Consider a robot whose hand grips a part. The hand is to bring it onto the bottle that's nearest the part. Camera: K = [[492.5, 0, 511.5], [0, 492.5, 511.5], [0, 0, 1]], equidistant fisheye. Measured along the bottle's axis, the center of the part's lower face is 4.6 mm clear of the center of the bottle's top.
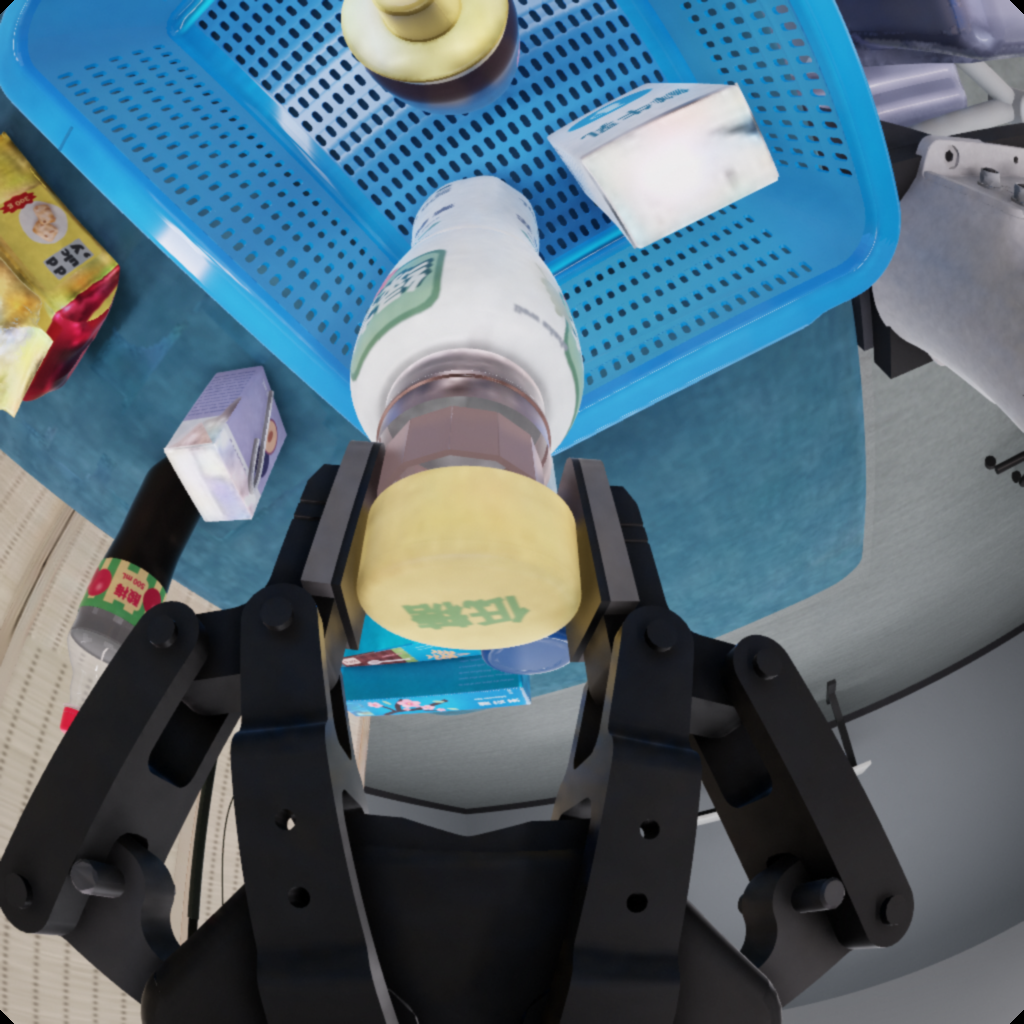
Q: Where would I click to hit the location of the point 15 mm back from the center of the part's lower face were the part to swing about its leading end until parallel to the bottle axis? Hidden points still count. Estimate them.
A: (470, 599)
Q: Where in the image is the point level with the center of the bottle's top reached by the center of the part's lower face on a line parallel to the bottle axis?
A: (471, 516)
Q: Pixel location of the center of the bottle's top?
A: (460, 515)
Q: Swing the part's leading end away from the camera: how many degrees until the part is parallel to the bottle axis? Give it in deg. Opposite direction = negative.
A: 6.2
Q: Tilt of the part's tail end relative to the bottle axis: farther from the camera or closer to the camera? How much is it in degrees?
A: Farther, 6.2°
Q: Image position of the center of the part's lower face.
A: (471, 534)
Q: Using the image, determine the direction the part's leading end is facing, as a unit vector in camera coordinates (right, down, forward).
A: [-0.01, -0.80, 0.59]
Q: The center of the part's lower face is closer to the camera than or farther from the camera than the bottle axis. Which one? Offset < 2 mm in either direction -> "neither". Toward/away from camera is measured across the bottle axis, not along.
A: neither
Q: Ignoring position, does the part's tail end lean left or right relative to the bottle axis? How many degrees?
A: Left, 1.3°
